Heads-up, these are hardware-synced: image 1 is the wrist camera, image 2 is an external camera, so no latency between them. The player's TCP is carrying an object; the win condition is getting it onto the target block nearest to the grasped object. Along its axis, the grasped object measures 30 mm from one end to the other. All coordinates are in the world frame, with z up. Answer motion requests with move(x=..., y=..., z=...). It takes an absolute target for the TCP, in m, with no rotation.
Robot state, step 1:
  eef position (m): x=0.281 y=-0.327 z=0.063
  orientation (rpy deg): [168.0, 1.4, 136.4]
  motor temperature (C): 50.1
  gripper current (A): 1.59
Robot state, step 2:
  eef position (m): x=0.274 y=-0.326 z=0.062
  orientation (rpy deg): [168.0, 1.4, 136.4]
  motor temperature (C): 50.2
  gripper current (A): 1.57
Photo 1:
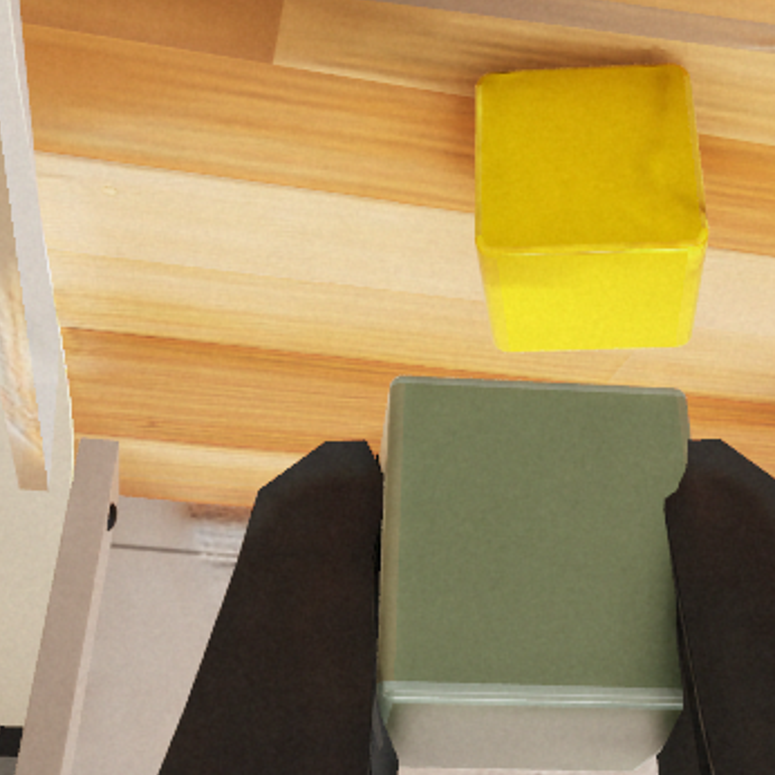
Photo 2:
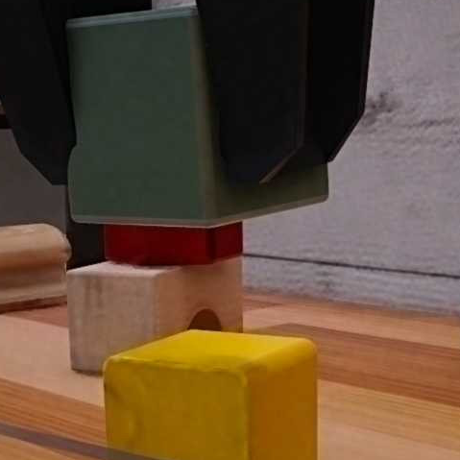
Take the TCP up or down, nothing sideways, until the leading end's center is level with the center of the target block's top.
move(x=0.274, y=-0.326, z=0.037)
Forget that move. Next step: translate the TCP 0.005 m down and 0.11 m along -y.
move(x=0.274, y=-0.436, z=0.057)
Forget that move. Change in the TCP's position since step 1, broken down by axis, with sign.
x=-0.007 y=0.001 z=-0.001
